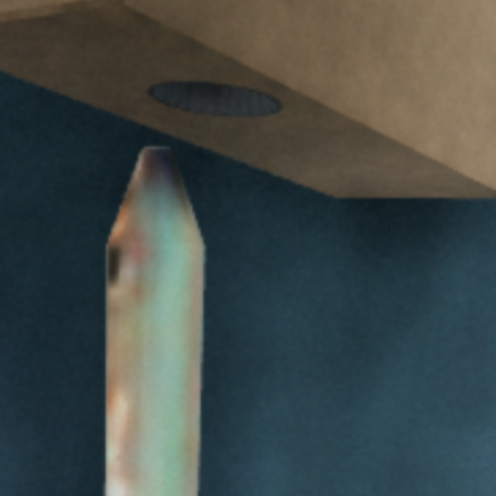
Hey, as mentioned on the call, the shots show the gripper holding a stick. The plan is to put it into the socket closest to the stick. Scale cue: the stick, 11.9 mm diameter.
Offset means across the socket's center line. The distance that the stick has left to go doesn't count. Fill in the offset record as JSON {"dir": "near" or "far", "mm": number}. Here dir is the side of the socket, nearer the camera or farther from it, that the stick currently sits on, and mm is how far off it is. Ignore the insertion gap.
{"dir": "far", "mm": 9.7}
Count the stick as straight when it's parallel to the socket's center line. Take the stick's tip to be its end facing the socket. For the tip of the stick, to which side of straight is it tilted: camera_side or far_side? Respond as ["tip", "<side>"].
["tip", "camera_side"]
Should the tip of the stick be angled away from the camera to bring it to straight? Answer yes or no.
yes
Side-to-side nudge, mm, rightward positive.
6.0 mm
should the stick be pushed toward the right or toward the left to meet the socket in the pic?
toward the right
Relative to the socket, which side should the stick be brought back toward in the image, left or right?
Right
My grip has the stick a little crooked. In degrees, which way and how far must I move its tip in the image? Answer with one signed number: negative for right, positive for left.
-6°
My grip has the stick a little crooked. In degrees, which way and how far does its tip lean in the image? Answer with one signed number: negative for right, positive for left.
6°
